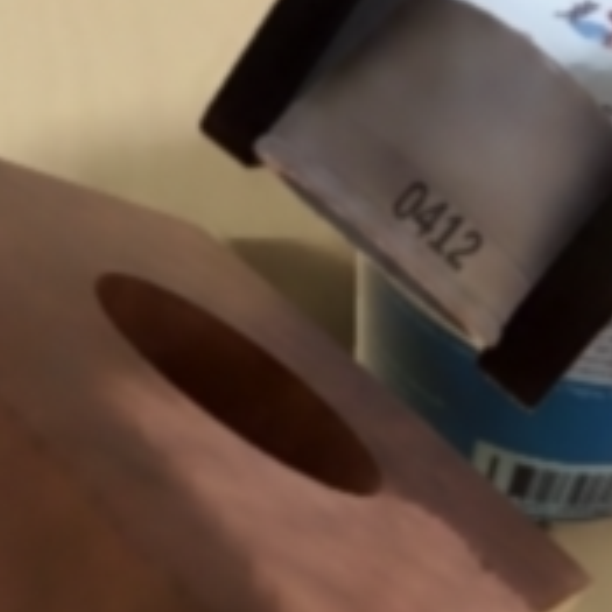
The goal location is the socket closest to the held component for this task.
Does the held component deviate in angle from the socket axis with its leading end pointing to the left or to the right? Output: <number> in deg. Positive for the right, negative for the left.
-3
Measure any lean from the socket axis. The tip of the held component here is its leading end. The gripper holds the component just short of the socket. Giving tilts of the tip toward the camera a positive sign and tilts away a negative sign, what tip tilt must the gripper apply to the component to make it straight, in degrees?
-9°
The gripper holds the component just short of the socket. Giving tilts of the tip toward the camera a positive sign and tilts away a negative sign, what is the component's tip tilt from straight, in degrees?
+9°
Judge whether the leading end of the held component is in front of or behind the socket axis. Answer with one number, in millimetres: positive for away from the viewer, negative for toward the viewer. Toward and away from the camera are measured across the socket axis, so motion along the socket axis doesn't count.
+10.4
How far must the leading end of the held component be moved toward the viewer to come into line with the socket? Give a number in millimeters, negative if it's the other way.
+10.4
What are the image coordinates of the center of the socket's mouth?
(242, 379)
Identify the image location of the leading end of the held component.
(375, 255)
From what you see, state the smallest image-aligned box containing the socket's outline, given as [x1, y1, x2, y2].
[94, 272, 382, 496]
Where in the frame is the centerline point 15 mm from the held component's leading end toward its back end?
(473, 144)
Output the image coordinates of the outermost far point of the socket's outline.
(266, 351)
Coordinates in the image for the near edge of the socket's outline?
(211, 416)
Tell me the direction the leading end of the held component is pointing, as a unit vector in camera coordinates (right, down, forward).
[-0.65, 0.73, 0.20]
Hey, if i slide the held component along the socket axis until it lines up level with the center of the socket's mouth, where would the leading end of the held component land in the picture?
(280, 377)
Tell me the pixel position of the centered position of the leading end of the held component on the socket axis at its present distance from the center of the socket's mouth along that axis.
(346, 245)
